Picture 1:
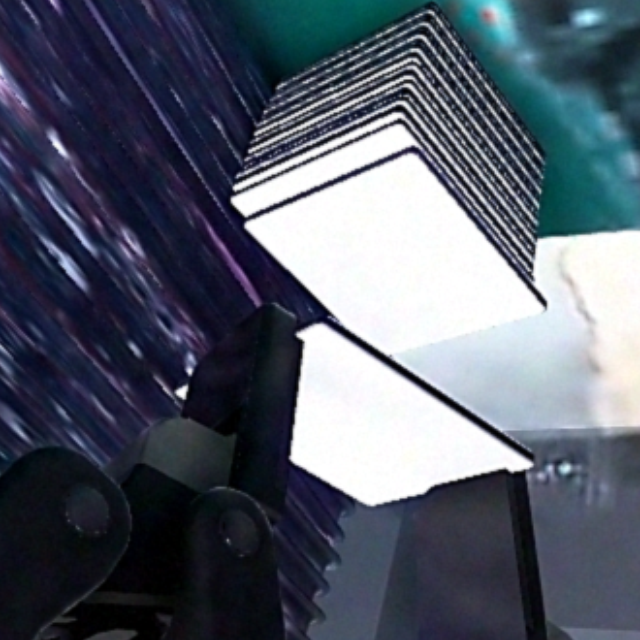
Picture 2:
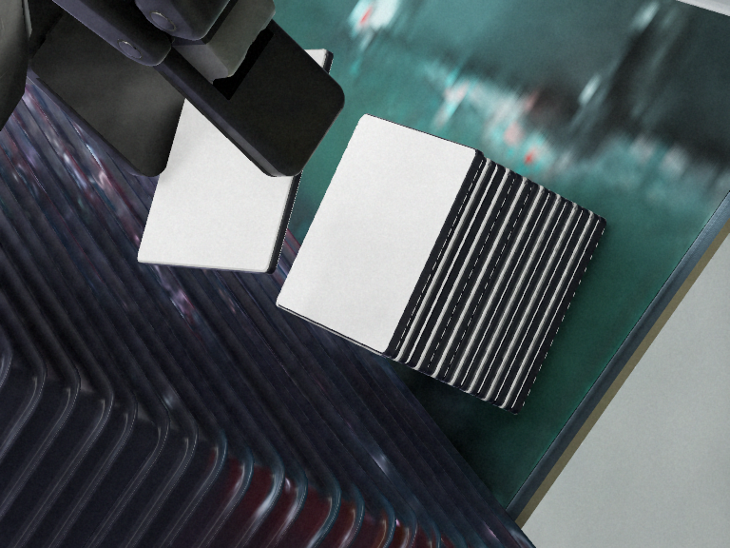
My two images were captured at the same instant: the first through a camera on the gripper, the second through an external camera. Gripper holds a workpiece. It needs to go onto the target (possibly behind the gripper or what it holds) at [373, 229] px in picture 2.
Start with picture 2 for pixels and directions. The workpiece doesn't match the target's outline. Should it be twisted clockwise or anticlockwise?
clockwise
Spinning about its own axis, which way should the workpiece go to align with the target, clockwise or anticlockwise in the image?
It should go clockwise.
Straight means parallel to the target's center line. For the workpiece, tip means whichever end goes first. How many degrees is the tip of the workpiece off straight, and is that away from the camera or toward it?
4°, away from the camera
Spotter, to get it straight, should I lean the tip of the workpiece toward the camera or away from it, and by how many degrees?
Toward the camera, 4°
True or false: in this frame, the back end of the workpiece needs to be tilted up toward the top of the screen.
True
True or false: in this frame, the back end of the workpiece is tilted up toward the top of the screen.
False
